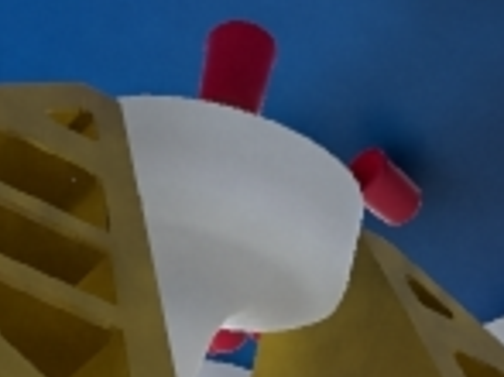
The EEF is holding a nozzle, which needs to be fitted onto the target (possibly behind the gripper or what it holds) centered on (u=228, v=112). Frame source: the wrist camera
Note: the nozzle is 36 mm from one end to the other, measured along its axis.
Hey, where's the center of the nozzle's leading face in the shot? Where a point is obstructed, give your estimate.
(215, 174)
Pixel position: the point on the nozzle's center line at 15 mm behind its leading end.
(177, 305)
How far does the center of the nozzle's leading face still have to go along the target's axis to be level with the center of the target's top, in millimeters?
11 mm
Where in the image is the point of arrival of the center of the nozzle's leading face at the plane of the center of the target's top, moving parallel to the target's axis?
(230, 100)
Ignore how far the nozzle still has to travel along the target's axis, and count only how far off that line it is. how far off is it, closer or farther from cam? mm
closer, 2 mm
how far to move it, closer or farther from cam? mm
farther, 2 mm
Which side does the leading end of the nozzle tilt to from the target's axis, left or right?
Right
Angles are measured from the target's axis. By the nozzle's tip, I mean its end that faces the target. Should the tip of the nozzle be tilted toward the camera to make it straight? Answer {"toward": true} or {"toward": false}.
{"toward": false}
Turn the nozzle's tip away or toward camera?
away
